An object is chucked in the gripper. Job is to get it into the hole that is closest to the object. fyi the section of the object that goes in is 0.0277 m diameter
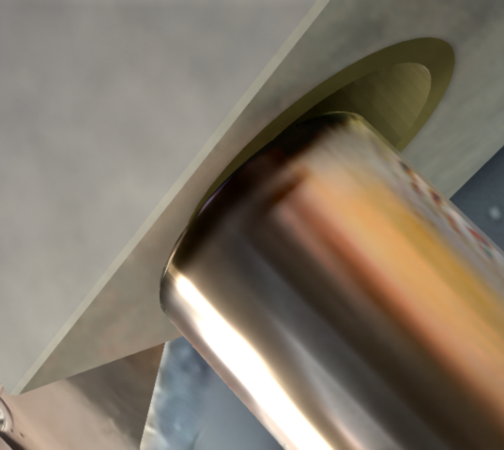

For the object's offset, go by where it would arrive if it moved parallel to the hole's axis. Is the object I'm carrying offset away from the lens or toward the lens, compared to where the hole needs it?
It's offset toward the lens.
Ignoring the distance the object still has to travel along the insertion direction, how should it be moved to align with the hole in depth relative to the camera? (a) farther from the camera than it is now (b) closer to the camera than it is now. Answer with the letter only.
a
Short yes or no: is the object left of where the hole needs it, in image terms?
Yes
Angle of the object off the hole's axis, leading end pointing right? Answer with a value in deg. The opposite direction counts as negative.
-7
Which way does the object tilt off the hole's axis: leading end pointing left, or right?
left
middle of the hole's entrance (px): (324, 163)
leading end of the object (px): (263, 213)
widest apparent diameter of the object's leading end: 279 px
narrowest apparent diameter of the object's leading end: 92 px
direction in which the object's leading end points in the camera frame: [-0.70, -0.67, 0.24]
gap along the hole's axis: 0.0026 m
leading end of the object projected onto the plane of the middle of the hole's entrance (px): (248, 193)
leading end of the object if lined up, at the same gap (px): (338, 181)
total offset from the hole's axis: 0.0110 m
